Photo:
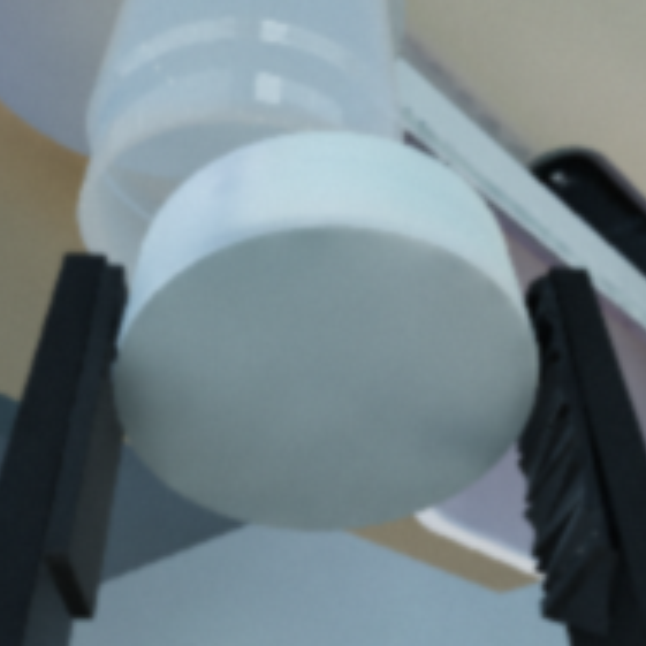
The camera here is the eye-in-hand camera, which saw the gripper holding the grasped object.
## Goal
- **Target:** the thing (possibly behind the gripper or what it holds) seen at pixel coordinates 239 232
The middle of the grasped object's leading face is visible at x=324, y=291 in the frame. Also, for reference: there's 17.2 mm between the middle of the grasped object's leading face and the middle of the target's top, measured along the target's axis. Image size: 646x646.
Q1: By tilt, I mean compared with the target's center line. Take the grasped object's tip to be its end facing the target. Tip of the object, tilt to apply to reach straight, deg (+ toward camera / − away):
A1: 14.7°
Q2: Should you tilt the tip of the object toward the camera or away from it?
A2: toward
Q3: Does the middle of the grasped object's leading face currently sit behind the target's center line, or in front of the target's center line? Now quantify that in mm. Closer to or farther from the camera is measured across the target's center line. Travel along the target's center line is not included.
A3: In front, 4.1 mm
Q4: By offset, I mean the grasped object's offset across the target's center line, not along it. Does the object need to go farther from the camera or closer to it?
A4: Farther from the camera, by 4.1 mm.
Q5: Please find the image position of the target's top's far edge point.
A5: x=241, y=321
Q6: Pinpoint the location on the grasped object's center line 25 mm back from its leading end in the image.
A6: x=329, y=392
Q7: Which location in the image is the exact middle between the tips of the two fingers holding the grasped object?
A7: x=326, y=313
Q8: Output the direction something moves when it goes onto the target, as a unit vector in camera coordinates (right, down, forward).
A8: [-0.02, -0.71, 0.71]
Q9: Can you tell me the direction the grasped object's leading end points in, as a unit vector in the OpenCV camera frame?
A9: [-0.04, -0.50, 0.86]
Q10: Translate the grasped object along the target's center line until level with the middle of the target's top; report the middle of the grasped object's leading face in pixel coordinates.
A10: x=323, y=221
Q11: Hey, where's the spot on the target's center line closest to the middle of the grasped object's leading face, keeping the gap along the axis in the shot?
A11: x=234, y=302
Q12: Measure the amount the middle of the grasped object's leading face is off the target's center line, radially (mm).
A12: 17.4 mm
